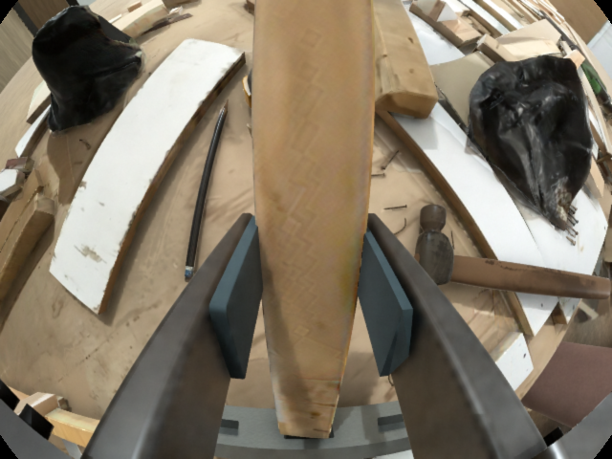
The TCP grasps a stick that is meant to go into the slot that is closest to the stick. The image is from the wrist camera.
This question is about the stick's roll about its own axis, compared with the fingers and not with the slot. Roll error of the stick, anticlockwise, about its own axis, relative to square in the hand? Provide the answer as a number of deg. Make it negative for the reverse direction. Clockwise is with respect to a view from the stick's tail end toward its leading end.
-7
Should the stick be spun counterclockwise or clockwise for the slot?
Counterclockwise
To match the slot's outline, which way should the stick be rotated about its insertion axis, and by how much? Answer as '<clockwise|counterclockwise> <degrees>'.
counterclockwise 8
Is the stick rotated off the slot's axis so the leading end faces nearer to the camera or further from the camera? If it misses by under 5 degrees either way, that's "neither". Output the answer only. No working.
neither
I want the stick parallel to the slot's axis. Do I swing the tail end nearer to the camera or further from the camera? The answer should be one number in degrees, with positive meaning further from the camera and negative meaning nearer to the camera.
-1
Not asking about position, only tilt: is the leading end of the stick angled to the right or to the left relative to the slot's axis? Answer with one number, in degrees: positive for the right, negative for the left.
0
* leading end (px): (305, 430)
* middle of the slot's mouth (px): (308, 431)
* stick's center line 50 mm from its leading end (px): (305, 396)
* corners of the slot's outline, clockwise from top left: (284, 423), (332, 422), (334, 437), (283, 439)
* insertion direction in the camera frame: [-0.02, 0.91, 0.41]
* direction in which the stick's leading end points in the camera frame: [-0.01, 0.92, 0.40]
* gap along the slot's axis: 1.4 mm
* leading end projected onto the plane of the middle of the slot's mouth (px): (304, 430)
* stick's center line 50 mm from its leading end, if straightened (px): (306, 397)
